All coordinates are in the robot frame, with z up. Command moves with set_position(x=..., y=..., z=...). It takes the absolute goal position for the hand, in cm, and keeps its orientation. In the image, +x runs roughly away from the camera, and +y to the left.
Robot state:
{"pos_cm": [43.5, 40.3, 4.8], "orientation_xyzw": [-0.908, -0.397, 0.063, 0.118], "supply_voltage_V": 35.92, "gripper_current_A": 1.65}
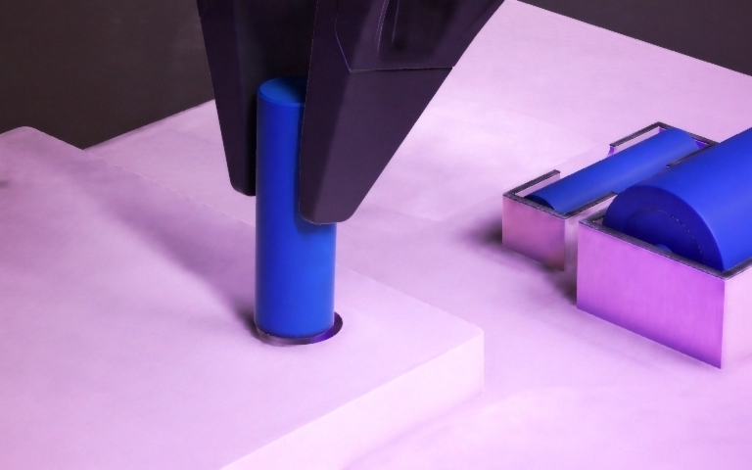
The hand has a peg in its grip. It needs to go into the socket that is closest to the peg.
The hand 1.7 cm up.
set_position(x=43.5, y=40.3, z=6.5)
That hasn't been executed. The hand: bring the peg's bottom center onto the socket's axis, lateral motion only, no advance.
set_position(x=43.8, y=40.2, z=4.8)
